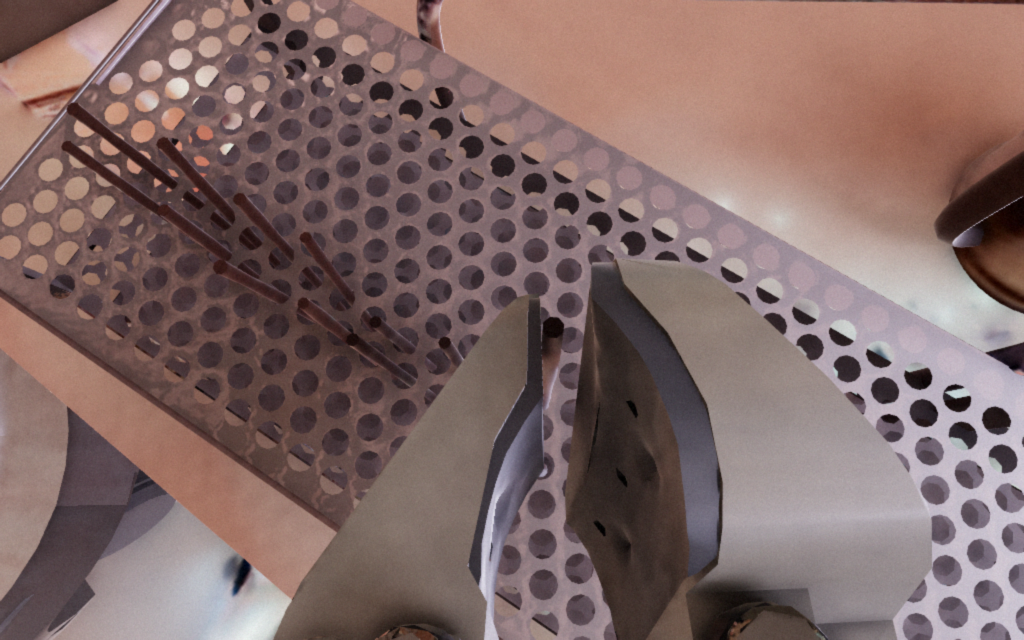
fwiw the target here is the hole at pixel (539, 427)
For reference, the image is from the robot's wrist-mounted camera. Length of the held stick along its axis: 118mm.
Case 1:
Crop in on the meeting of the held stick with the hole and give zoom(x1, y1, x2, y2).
zoom(480, 340, 620, 480)
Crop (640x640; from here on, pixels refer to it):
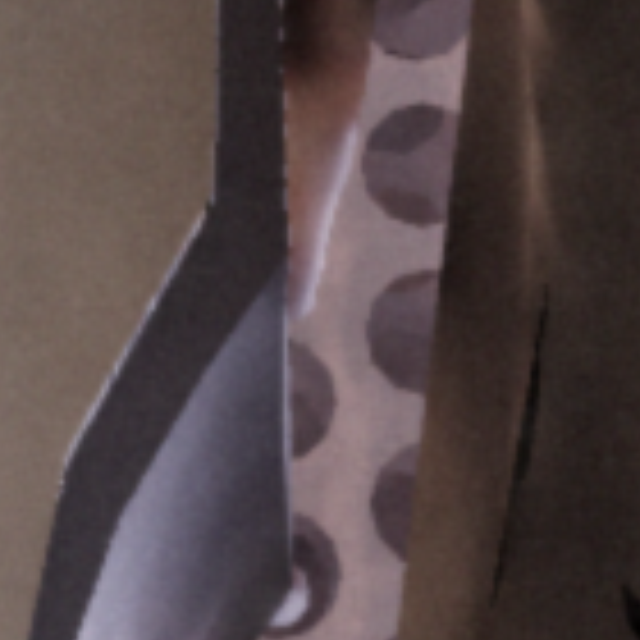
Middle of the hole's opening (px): (273, 400)
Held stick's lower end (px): (289, 295)
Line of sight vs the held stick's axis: 5 degrees
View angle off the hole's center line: 4 degrees
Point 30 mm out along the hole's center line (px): (274, 359)
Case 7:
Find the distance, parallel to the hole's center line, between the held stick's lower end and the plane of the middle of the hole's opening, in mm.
Can't tell exactly when looking along the axis: probably 0 to 13 mm. A look from the side would help.
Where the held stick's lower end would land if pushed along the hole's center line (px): (288, 302)
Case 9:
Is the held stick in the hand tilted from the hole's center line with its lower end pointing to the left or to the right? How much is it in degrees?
0 degrees
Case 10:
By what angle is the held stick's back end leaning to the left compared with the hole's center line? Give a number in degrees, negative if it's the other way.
0
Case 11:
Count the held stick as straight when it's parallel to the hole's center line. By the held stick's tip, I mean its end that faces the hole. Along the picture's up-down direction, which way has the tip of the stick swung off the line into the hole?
Upward
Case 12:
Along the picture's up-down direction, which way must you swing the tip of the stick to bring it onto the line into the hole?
Downward
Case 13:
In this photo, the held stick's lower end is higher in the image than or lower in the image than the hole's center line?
Higher
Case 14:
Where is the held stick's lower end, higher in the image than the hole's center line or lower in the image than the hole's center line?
Higher
